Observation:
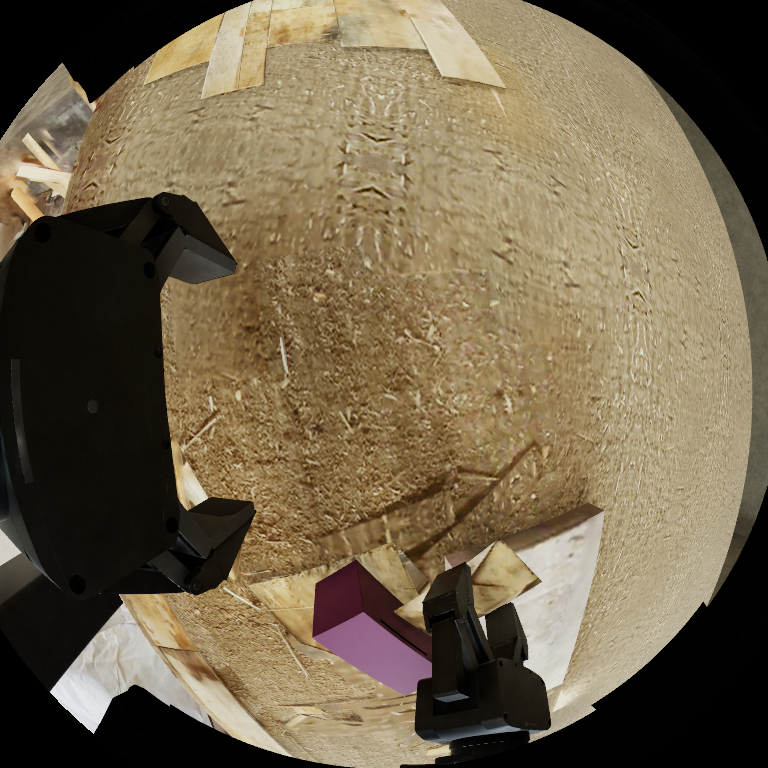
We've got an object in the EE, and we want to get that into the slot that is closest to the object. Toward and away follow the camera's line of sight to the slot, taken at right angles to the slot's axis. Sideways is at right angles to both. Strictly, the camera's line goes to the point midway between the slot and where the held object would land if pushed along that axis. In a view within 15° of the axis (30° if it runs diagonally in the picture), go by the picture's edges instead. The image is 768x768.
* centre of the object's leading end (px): [415, 626]
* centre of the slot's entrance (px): [405, 639]
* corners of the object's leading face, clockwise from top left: [393, 611], [434, 636], [435, 638], [393, 613]
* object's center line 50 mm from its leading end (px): [464, 600]
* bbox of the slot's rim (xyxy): [379, 618, 428, 656]
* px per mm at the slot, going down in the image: 1.2
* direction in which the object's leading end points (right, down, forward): [-0.77, 0.63, 0.10]
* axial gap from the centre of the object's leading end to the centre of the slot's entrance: 3.7 mm
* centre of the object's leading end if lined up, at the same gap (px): [409, 637]
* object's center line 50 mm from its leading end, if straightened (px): [463, 595]
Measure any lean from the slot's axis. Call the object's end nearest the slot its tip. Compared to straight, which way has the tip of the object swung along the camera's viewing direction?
Away from the camera
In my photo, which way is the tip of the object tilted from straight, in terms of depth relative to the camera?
Away from the camera
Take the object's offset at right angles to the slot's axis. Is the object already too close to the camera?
No
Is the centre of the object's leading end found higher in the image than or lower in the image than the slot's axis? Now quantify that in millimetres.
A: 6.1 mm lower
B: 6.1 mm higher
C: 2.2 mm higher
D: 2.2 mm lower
B
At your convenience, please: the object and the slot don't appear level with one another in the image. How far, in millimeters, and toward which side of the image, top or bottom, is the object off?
Toward the top, 6.1 mm
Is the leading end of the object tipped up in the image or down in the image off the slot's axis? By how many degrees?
up, 5°
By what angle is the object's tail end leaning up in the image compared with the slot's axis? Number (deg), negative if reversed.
-5
